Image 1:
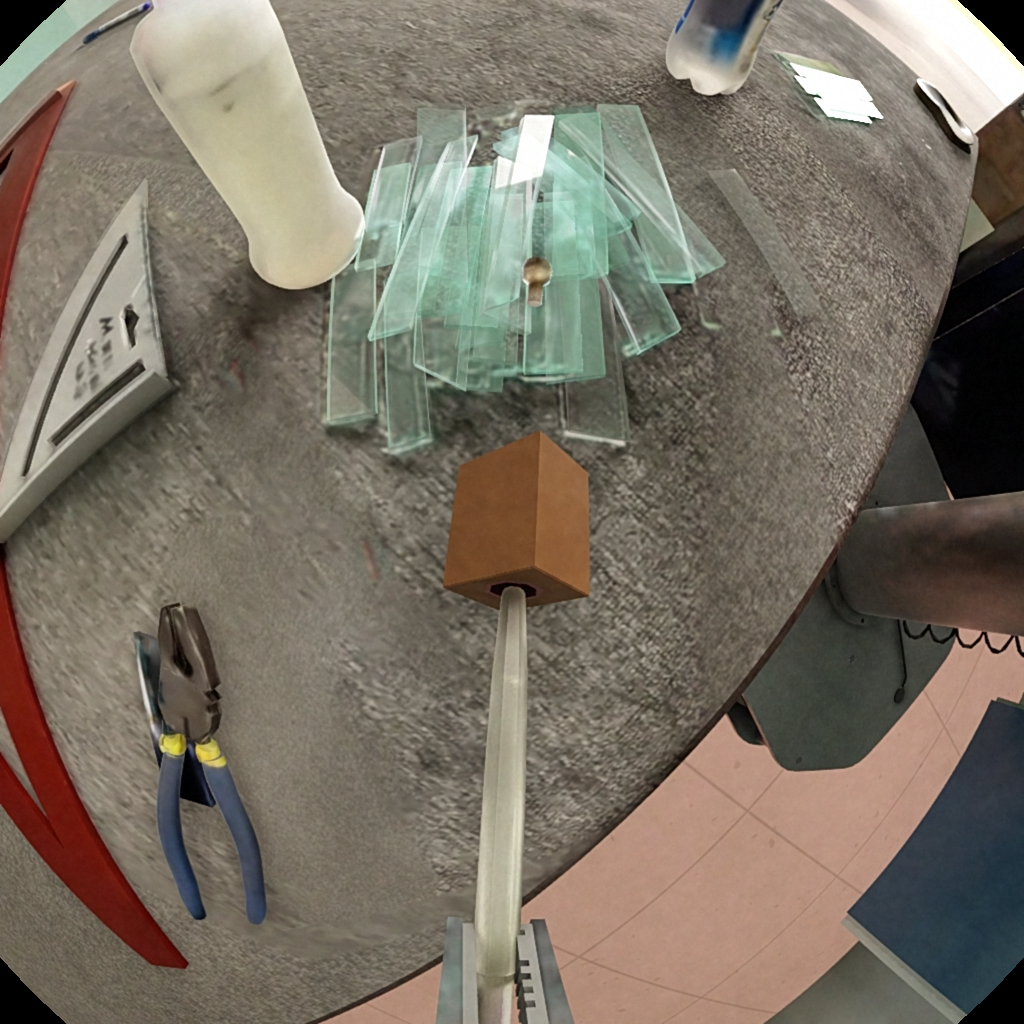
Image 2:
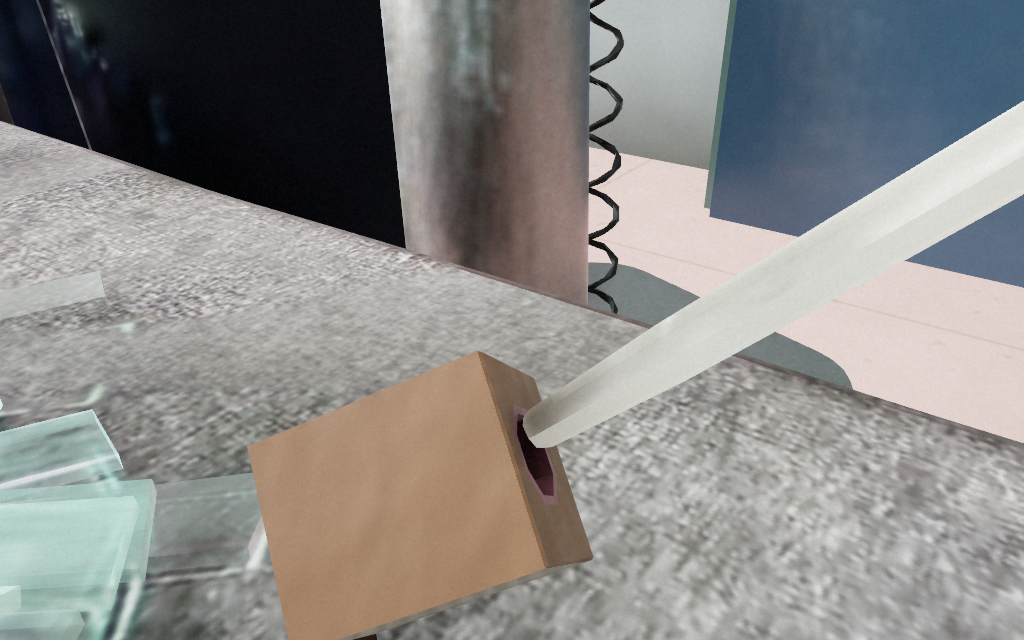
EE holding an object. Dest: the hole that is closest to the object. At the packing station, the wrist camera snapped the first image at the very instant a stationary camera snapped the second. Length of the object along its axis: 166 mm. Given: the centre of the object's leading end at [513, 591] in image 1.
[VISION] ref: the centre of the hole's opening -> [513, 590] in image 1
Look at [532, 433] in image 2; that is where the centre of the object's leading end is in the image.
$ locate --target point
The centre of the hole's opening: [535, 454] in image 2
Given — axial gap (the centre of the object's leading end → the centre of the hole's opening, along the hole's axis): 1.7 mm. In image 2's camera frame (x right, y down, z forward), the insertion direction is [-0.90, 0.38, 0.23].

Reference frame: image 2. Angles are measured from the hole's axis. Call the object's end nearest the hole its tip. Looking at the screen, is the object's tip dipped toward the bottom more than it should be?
Yes
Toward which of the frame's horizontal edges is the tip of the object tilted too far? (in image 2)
Toward the bottom edge
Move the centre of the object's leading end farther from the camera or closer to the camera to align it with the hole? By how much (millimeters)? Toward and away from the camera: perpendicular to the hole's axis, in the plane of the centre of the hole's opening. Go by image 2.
3.2 mm farther
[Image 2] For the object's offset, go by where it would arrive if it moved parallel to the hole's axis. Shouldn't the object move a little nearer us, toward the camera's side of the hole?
No
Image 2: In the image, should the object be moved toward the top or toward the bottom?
Bottom
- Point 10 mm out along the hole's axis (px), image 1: [511, 621]
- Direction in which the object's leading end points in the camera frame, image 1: [0.04, -0.78, 0.62]
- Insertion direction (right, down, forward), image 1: [0.06, -0.88, 0.47]
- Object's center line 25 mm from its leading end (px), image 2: [657, 360]
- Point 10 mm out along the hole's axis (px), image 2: [588, 435]
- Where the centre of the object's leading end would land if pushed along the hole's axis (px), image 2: [523, 436]
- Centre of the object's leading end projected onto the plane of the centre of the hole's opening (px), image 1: [513, 585]
